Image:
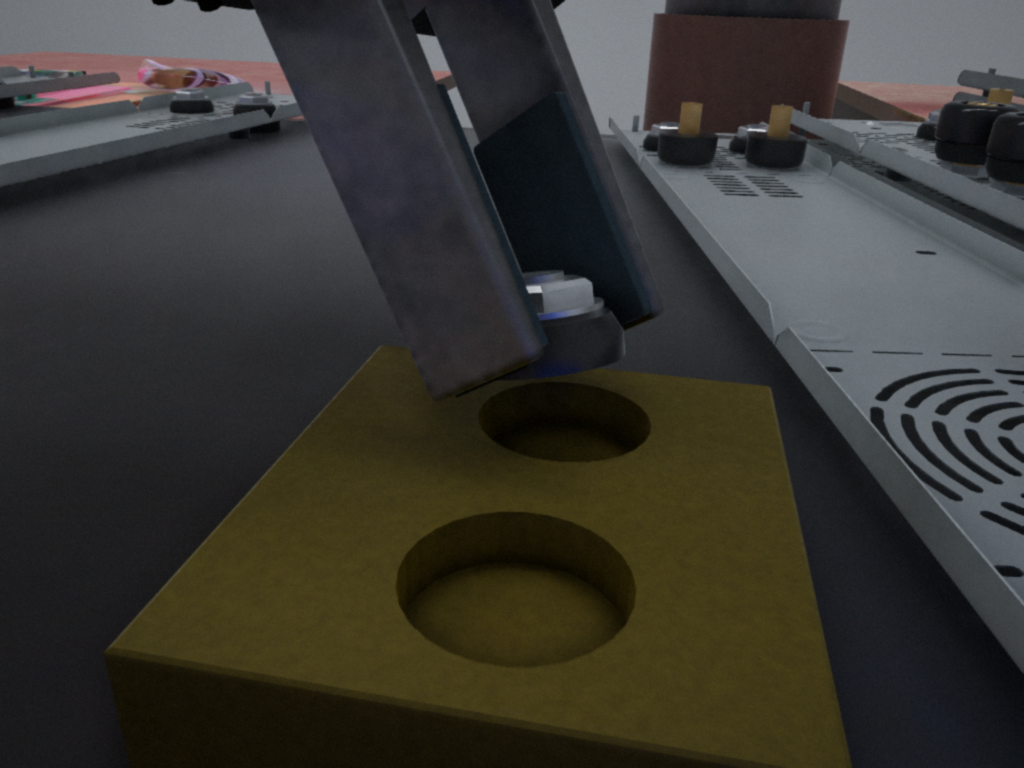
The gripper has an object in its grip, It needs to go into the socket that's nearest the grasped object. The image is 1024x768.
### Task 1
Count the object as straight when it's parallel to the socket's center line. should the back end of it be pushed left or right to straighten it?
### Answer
right

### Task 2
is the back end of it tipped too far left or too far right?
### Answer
left

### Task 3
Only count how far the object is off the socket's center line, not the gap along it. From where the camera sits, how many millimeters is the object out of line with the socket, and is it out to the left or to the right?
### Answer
5 mm, to the left

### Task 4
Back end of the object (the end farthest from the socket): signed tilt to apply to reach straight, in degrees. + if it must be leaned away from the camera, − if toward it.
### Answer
-13°
